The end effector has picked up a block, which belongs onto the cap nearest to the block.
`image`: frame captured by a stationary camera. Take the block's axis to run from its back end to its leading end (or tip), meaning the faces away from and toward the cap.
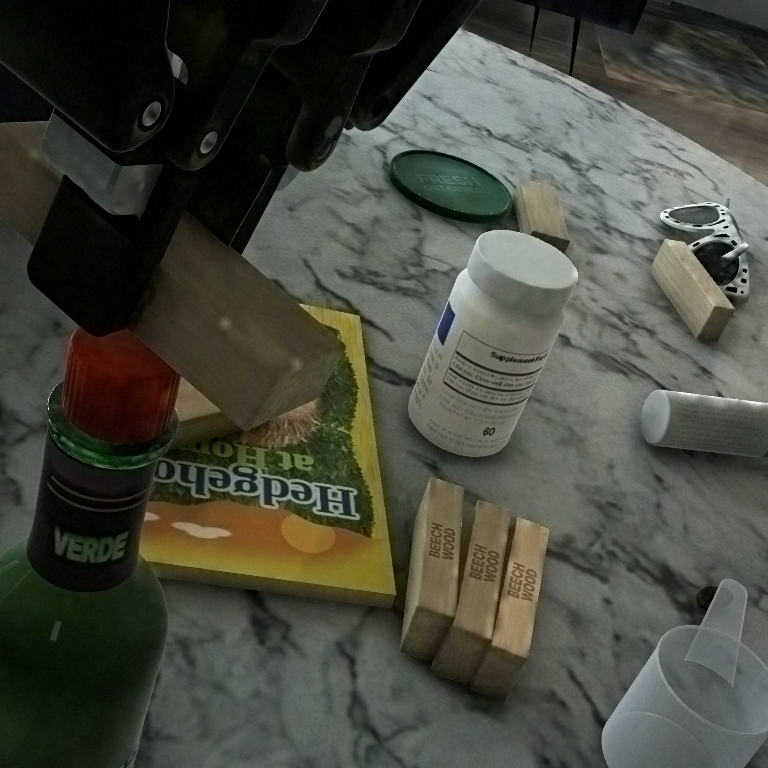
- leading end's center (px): (140, 297)
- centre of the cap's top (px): (128, 344)
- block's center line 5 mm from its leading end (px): (150, 277)
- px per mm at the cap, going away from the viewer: 2.9
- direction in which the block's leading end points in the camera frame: [-0.49, 0.74, 0.46]
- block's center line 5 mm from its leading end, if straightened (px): (144, 276)
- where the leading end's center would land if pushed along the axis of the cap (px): (130, 346)
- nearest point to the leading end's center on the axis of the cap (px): (138, 296)
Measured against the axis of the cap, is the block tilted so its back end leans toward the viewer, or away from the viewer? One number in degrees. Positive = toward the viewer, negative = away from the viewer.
-3
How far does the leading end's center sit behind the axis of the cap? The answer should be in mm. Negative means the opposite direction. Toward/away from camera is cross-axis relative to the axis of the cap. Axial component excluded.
-0.2
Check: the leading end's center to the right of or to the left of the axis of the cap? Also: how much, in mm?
0.4 mm right
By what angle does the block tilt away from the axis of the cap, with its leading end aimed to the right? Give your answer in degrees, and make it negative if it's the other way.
-13
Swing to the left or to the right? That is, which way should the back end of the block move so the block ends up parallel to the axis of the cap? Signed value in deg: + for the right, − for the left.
-13
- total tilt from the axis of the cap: 13°
